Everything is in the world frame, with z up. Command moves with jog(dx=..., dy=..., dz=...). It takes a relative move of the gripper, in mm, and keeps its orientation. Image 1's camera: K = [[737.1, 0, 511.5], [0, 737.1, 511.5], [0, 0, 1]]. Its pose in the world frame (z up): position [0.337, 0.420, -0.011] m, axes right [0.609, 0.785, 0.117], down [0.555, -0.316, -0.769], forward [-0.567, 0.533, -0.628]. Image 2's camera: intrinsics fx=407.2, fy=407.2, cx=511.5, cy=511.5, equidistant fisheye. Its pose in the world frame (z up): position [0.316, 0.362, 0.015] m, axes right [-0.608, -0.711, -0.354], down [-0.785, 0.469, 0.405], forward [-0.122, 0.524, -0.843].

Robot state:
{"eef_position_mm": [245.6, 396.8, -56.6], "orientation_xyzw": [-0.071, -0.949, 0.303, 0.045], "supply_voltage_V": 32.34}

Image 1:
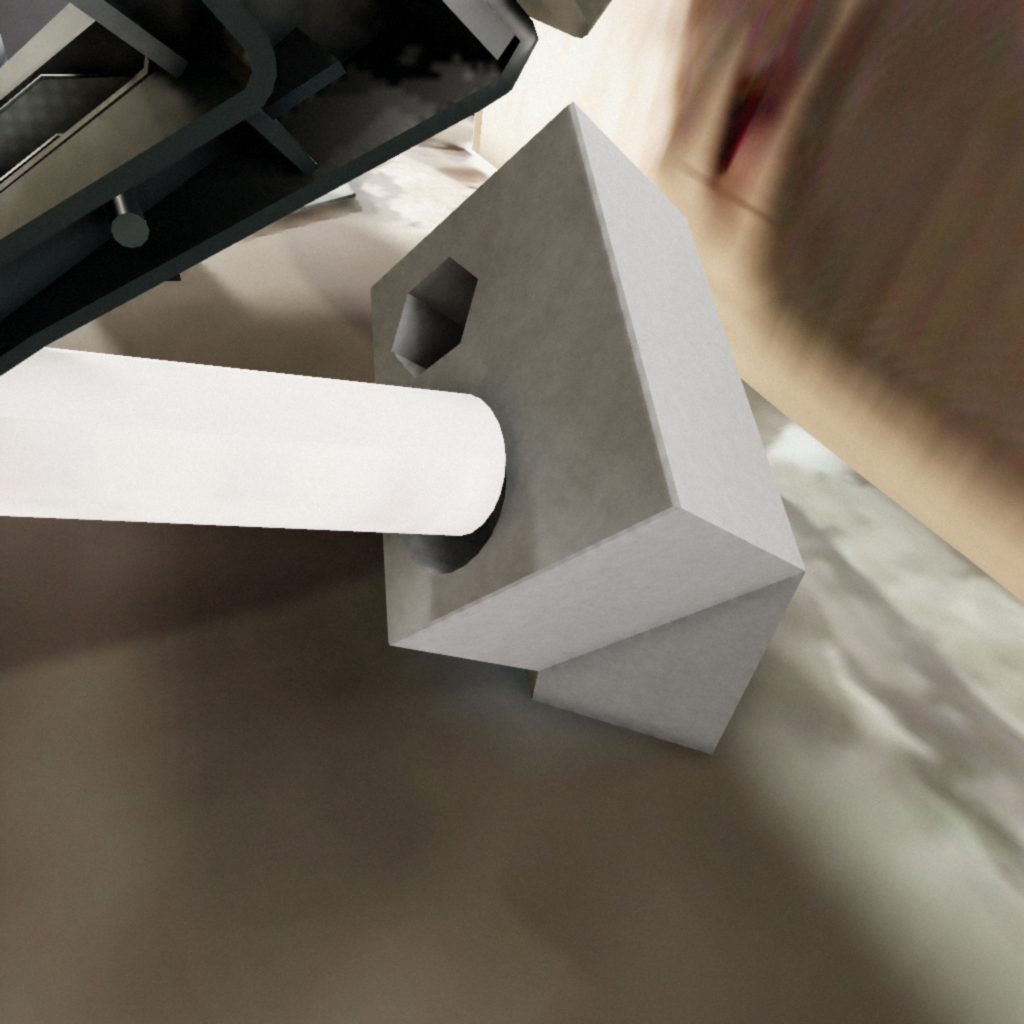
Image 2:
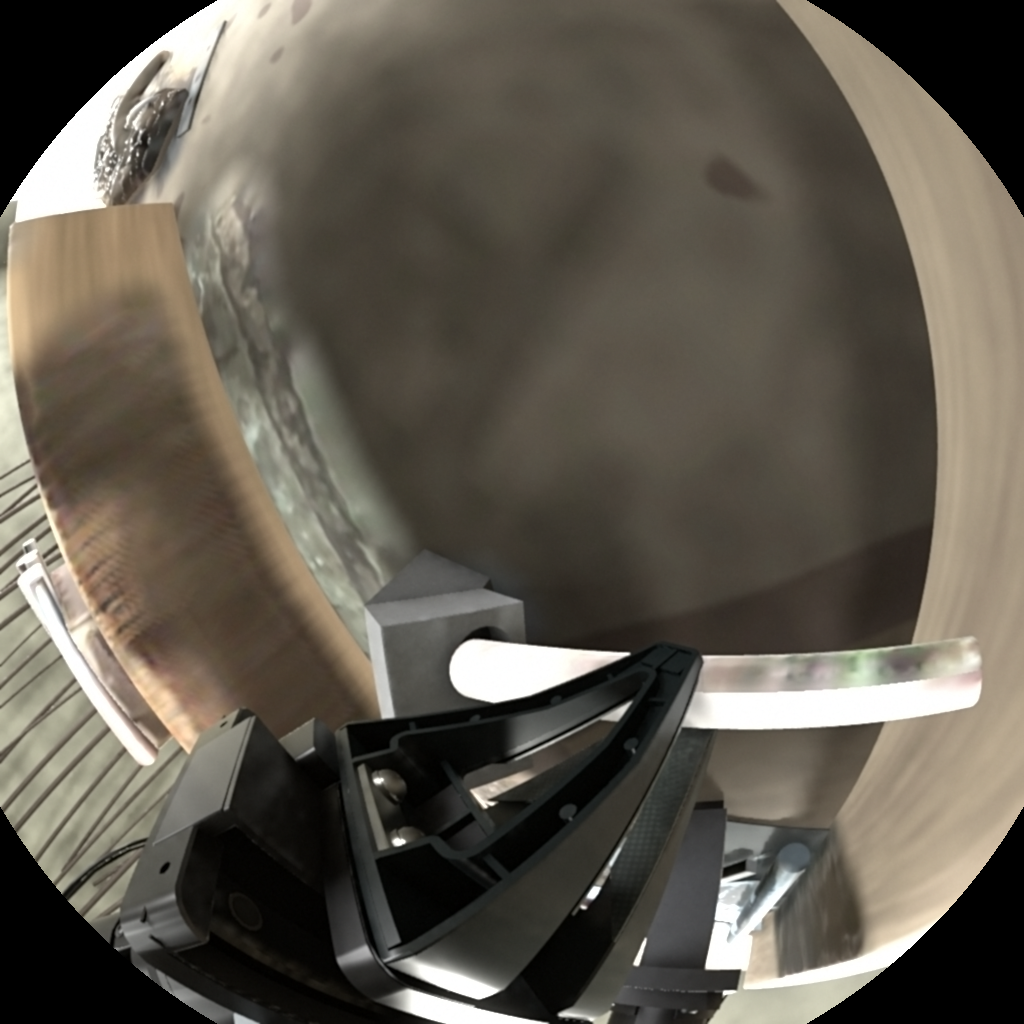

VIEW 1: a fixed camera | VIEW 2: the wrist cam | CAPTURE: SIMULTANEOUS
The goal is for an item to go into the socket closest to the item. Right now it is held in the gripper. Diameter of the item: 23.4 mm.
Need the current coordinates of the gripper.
[245.6, 396.8, -56.6]
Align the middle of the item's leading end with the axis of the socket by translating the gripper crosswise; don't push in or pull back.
jog(dx=-1.5, dy=-3.8, dz=-6.0)
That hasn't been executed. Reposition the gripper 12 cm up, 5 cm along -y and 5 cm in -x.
jog(dx=-50.0, dy=-50.0, dz=120.0)
